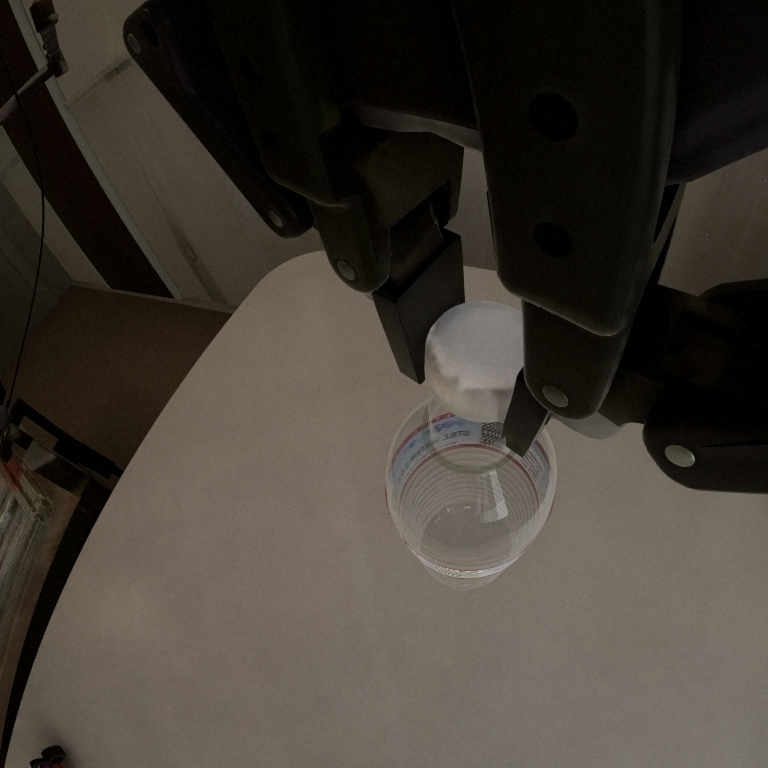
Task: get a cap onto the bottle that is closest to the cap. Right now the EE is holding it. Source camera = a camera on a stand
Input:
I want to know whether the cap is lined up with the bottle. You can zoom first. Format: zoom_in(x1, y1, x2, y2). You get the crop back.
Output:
zoom_in(370, 320, 560, 510)
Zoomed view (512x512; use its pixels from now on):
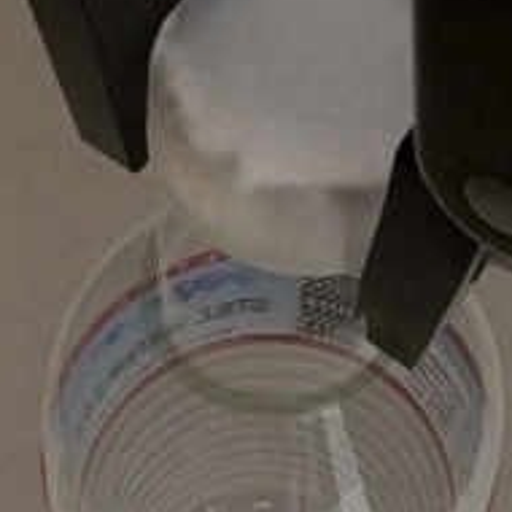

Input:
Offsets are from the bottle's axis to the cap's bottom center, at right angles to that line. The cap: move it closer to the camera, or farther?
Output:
Closer

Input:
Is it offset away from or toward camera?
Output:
Away

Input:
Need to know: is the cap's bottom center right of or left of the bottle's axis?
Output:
Right

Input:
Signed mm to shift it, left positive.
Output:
2 mm

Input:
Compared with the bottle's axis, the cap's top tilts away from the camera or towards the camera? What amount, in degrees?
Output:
2 degrees towards

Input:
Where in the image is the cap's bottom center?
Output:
(302, 138)

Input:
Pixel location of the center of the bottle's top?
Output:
(280, 228)

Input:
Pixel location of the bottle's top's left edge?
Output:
(154, 222)

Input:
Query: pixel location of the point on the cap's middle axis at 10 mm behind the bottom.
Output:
(314, 71)

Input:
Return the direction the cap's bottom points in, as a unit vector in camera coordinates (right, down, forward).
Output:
[0.11, 0.53, 0.84]

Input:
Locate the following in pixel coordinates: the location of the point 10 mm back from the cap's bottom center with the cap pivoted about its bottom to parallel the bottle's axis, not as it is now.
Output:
(305, 67)

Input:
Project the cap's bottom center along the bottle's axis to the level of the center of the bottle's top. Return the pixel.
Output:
(302, 156)

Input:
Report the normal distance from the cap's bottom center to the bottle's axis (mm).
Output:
8

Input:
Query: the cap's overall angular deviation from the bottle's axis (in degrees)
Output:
5
